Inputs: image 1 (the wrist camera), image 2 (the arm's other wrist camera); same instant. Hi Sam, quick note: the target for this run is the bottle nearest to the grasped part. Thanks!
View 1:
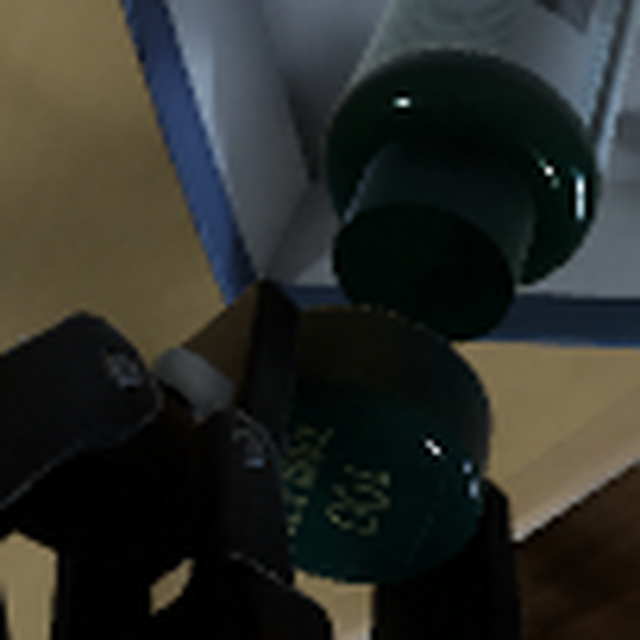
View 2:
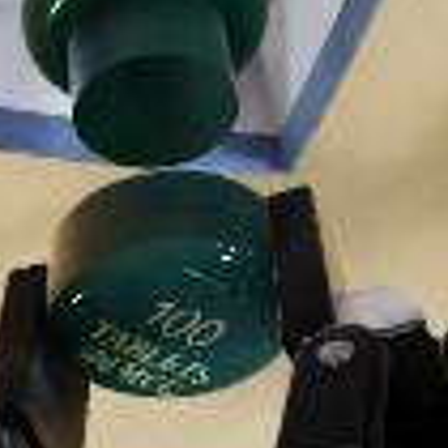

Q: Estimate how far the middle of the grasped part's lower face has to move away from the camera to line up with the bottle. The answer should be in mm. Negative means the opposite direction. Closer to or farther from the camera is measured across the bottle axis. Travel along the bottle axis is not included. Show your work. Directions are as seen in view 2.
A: View 2: leading end at (168,251), bottle at (156,114)
View 1: leading end at (361,405), bottle at (421,275)
Let g be the gap along the axis, d the offset away from view 2's camera, and s the offset to the right in view 2
s ≈ -0.8 mm
In view 2 it looks 23.2 mm out along the axis: 0.73 g + 0.69 d = 23.2
In view 1 it looks -1.8 mm across the axis (right is positive): -0.72 d + 0.69 s = -1.8
Solving: g = 30.1 mm, d = 1.7 mm
=> -1.7
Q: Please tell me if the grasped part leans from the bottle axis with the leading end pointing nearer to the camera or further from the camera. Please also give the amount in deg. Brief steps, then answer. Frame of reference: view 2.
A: Leading end at (168,251)
10 mm back along its center line: (172,296)
If it were straight, that would be at (173,299)
The difference has a component of 3.2 px nearer to the camera
At about 3.4 px/mm, that's 3.2 / 3.4 = 0.9 mm
Its tail end leans asin(0.9 / 10) = 5° that way, so its leading end points further from the camera
=> Further, 5°
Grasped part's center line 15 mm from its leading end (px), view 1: (340,478)
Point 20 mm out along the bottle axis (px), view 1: (390,359)
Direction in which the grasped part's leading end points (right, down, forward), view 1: [0.22, -0.51, 0.83]
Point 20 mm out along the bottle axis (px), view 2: (166,197)
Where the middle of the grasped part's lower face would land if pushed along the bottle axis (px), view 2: (153,121)
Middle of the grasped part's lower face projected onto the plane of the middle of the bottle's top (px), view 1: (410,274)
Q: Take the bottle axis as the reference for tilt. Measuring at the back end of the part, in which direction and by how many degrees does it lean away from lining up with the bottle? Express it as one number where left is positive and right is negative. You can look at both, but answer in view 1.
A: -3°
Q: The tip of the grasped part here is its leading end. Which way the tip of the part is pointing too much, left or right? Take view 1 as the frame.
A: It points too much to the left.
